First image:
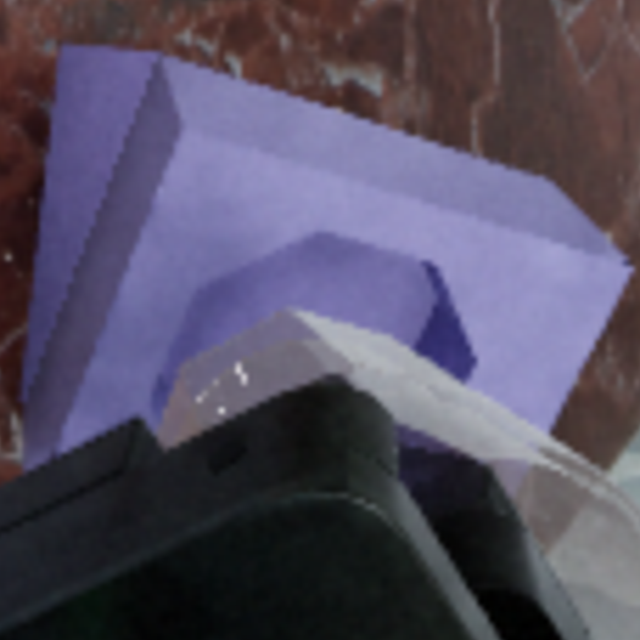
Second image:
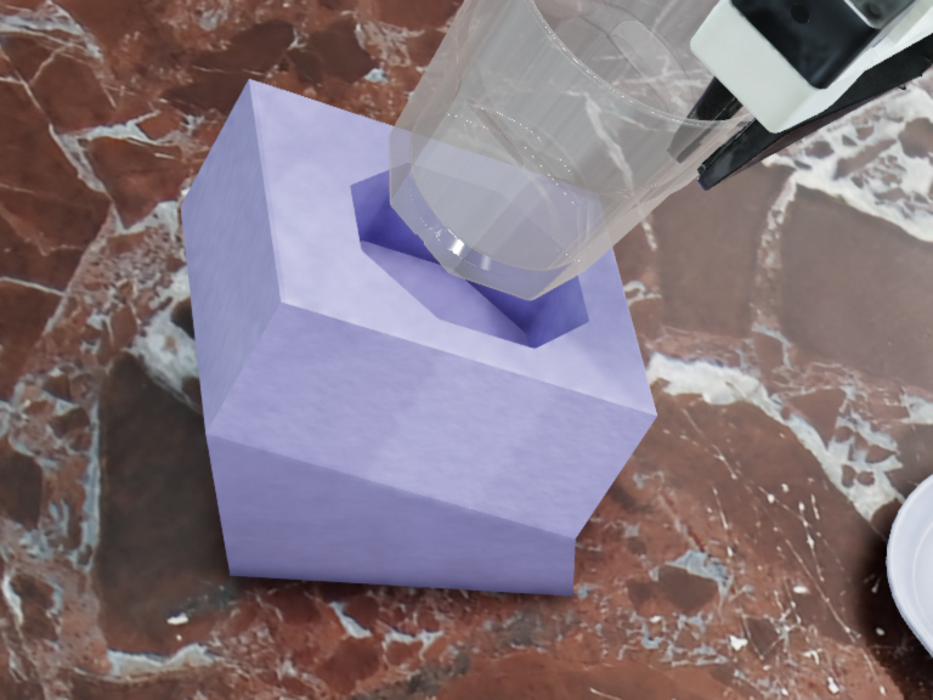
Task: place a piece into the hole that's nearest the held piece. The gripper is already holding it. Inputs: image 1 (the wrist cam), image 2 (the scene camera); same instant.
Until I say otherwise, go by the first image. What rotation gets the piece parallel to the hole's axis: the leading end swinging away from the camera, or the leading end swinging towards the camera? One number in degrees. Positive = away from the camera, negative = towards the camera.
-10
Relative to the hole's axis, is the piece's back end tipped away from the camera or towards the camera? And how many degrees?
towards, 10 degrees
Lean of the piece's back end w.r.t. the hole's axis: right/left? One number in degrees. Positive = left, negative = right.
-7
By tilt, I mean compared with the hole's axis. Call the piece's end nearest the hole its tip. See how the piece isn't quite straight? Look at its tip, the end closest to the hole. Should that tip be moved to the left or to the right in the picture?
Right
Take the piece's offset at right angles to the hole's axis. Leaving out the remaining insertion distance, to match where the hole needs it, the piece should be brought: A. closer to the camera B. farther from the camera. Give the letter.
A
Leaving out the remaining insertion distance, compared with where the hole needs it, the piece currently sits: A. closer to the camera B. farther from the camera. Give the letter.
B
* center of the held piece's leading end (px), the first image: (290,450)
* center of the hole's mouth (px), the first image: (317,382)
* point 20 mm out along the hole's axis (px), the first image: (338,437)
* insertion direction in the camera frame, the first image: [-0.22, -0.35, 0.91]
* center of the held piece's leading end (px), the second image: (485,206)
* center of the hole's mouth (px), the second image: (470,253)
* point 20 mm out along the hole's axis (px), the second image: (502,199)
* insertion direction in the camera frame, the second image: [-0.45, 0.72, 0.53]
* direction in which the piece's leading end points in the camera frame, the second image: [-0.47, 0.57, 0.67]
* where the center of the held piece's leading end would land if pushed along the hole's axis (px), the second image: (472,226)
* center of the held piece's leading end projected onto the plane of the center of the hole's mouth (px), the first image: (283,429)
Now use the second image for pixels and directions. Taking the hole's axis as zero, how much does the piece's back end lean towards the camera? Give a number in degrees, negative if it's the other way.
+11
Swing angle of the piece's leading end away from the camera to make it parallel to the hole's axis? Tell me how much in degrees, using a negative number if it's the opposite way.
-11
